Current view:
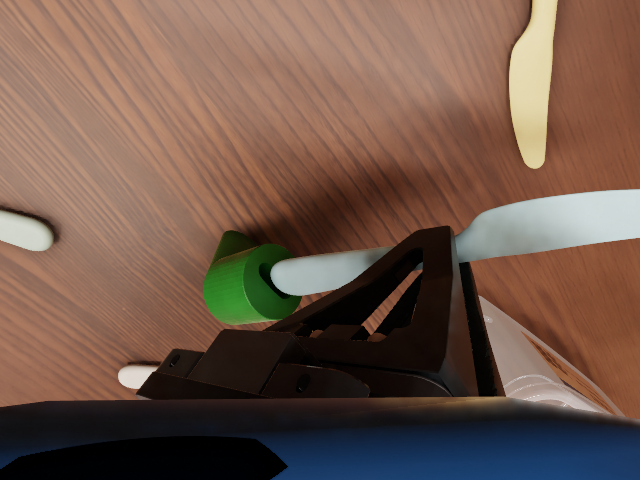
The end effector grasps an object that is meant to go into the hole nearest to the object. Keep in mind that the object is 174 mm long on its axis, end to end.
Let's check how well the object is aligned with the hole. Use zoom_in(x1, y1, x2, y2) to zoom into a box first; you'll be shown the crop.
zoom_in(230, 220, 390, 380)
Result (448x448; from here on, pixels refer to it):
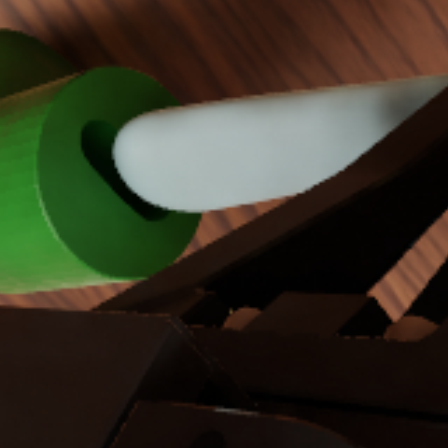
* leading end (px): (126, 170)
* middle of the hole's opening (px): (126, 171)
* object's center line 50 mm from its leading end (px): (366, 130)
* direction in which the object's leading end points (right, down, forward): [-0.81, 0.18, 0.56]
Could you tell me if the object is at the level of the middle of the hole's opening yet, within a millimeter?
yes
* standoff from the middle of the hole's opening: 0.2 mm
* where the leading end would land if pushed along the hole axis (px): (125, 170)
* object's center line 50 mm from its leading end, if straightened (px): (332, 125)
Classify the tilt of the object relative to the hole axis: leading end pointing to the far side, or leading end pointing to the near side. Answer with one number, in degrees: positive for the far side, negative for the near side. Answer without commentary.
-9.9
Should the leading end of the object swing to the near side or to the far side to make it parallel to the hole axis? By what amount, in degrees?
far side, 9.9°
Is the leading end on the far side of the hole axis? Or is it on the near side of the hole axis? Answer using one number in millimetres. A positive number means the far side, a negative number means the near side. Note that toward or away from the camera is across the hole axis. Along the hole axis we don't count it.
-0.3
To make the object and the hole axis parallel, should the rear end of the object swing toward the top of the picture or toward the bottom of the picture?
up
